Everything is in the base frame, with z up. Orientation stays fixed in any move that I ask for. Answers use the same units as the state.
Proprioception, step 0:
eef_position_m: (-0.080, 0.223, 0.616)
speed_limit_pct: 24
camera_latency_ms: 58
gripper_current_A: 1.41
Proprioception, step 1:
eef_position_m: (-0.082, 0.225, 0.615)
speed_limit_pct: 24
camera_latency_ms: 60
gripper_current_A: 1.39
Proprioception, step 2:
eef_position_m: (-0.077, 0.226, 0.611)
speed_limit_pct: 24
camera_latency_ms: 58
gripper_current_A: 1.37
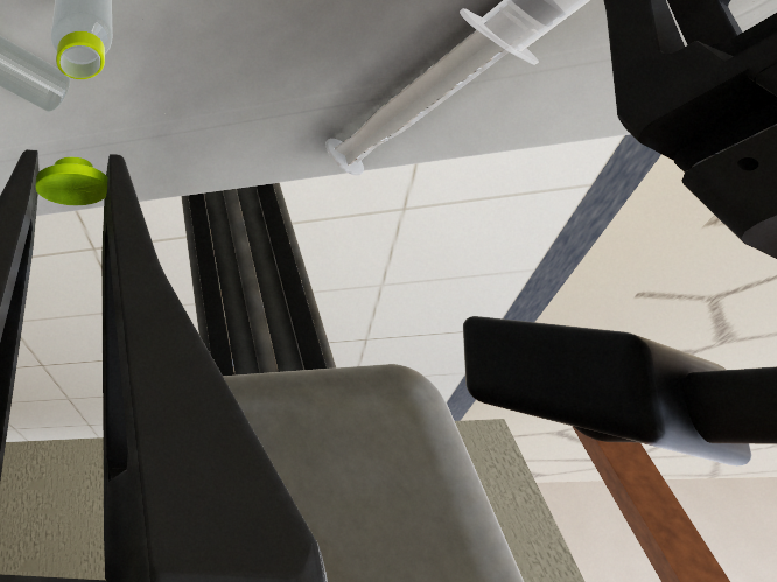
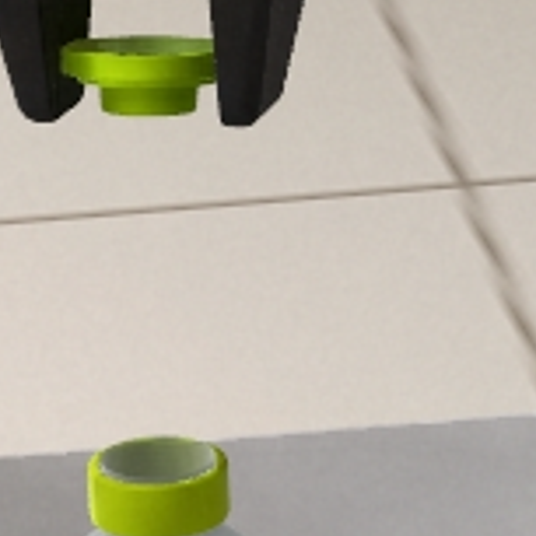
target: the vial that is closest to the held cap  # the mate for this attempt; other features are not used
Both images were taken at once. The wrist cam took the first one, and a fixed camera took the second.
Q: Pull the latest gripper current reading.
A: 1.37 A
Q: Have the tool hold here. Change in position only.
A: (0.000, 0.000, 0.000)
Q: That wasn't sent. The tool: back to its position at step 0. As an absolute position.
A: (-0.080, 0.223, 0.616)
